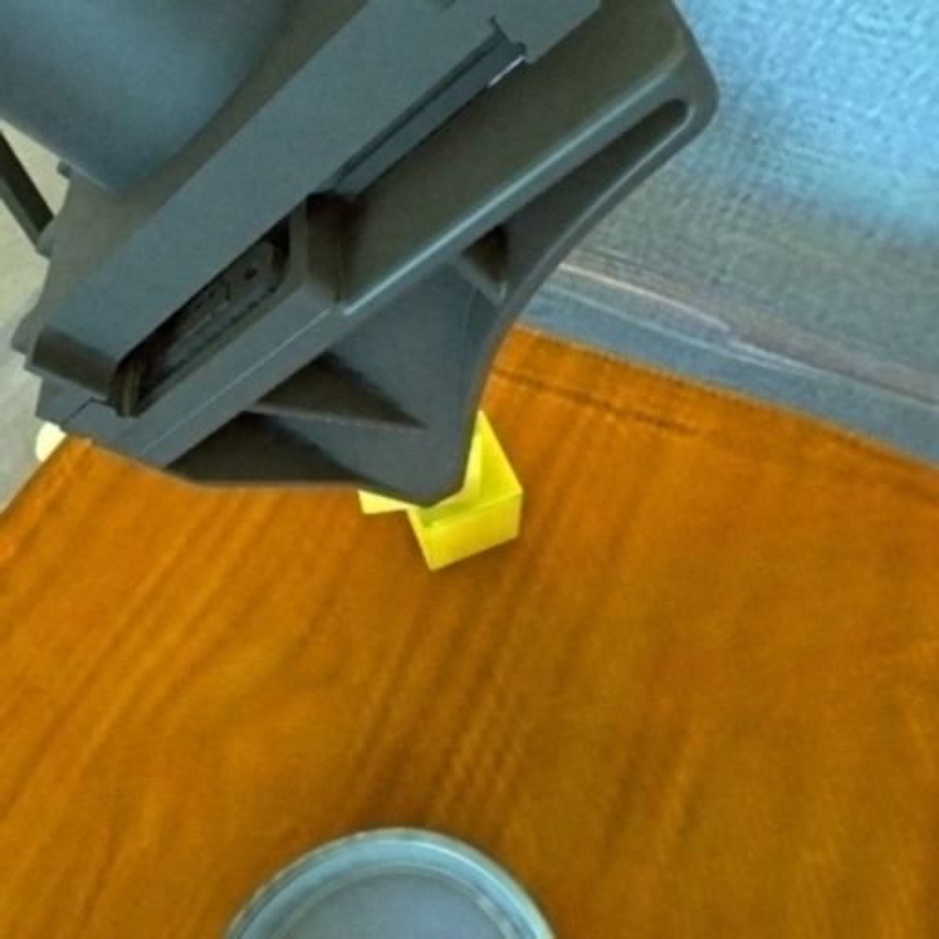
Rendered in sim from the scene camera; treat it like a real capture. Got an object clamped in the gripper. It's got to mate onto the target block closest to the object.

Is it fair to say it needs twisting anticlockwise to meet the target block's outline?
Yes
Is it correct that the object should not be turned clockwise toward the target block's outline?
Yes
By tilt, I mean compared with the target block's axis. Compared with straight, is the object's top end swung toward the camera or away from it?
The top end is swung away from the camera.
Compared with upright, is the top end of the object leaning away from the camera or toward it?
away
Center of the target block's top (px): (454, 466)
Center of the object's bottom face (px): (418, 462)
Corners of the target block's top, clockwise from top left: (386, 441), (481, 407), (525, 492), (424, 530)
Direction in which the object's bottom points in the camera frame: [0.01, 0.55, 0.83]
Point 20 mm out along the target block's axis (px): (452, 427)
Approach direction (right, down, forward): [0.01, 0.49, 0.87]
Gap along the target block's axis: 6 mm
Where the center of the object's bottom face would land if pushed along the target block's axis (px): (420, 473)
